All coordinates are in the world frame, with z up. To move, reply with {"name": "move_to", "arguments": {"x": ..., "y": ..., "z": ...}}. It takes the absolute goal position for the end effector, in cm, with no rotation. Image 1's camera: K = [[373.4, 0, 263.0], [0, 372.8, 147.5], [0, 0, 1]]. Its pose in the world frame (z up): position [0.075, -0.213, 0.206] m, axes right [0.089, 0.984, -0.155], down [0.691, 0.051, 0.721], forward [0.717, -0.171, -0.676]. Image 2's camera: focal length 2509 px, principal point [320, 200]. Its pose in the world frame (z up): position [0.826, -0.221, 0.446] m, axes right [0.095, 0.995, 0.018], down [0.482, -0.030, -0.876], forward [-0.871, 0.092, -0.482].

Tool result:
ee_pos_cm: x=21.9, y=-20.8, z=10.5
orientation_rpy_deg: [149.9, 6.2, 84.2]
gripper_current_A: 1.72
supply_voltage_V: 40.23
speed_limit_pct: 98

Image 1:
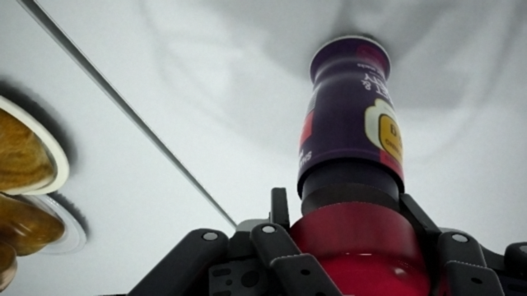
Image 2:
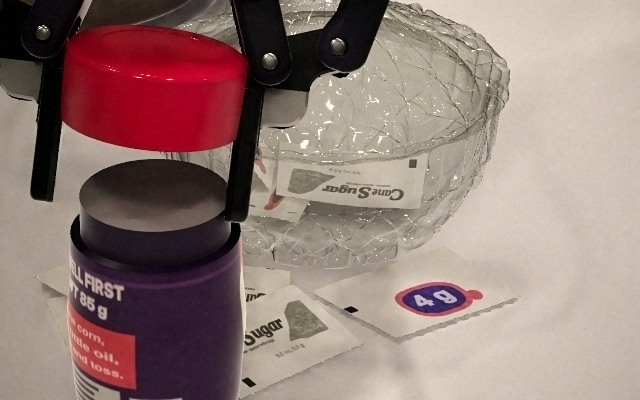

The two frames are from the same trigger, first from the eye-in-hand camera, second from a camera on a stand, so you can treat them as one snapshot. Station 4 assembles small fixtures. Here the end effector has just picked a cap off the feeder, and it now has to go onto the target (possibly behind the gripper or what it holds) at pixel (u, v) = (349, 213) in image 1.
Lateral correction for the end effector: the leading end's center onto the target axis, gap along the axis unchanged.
{"name": "move_to", "arguments": {"x": 22.5, "y": -20.7, "z": 10.5}}

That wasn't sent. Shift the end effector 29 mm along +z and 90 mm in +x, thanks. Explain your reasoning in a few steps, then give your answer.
Now at x=21.9, y=-20.8, z=10.5
Move by x=9.0, y=0.0, z=2.9
x: 21.9 + 9.0 = 30.9
y: -20.8 + 0.0 = -20.8
z: 10.5 + 2.9 = 13.4
Answer: {"name": "move_to", "arguments": {"x": 30.9, "y": -20.8, "z": 13.4}}
